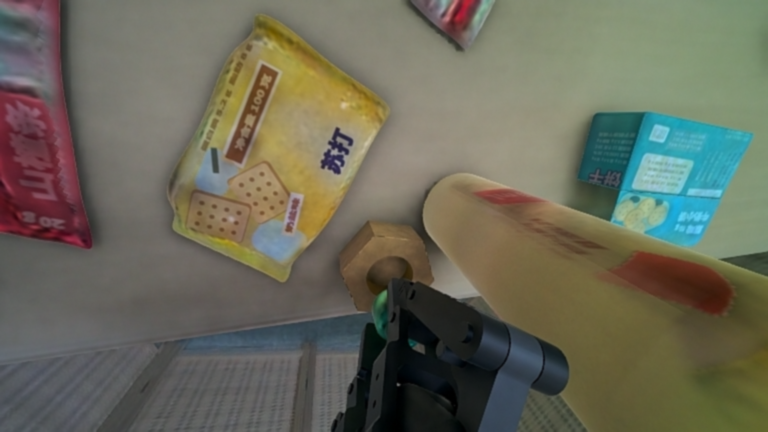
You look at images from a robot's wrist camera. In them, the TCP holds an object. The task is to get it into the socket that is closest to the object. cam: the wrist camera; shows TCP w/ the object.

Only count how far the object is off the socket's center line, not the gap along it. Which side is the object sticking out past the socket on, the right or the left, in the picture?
left
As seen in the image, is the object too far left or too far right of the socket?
Too far left
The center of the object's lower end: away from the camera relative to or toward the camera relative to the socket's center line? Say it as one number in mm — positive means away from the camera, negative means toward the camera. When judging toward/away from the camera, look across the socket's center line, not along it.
+7.6
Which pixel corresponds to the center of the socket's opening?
(390, 277)
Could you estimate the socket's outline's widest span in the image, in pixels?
48 px
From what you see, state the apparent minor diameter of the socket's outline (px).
40 px
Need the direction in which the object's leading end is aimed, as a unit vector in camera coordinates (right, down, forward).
[-0.20, -0.33, 0.92]
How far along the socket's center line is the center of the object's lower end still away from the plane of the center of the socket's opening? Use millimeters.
21.4 mm
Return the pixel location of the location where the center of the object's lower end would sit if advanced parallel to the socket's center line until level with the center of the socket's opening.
(387, 287)
